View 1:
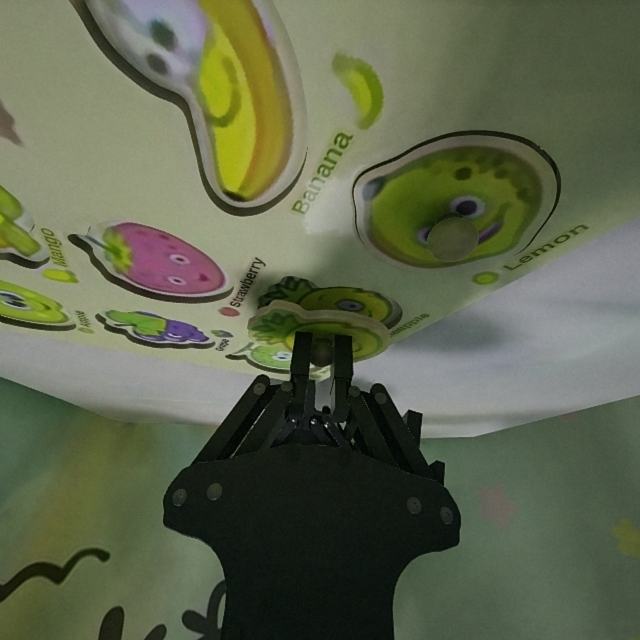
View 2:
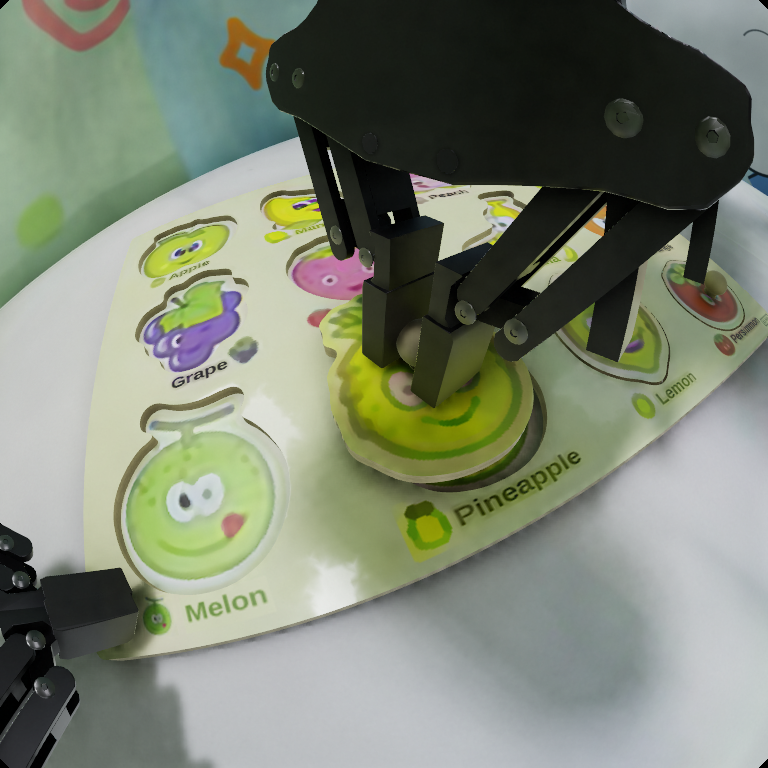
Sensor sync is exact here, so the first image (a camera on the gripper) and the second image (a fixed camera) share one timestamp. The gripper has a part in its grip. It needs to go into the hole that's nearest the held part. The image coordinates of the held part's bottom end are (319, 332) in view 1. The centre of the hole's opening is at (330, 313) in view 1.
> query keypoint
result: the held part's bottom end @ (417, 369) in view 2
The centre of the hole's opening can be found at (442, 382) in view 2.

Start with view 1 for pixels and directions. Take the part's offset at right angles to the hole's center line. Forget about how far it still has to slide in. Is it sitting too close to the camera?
No
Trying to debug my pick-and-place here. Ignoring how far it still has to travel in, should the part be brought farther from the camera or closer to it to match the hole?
Closer
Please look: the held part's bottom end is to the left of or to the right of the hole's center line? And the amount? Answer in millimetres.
4.5 mm left
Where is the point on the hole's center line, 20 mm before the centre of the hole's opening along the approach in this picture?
(328, 355)
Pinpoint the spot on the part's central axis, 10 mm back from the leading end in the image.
(317, 353)
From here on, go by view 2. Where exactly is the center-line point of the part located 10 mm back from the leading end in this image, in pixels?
(418, 342)
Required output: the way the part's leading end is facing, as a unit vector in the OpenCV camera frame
[0.06, 0.61, 0.79]
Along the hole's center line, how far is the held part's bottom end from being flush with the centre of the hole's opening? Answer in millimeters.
7.2 mm
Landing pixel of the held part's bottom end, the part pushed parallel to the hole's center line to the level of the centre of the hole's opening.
(417, 385)
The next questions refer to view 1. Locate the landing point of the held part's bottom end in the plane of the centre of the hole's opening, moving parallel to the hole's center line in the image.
(320, 318)
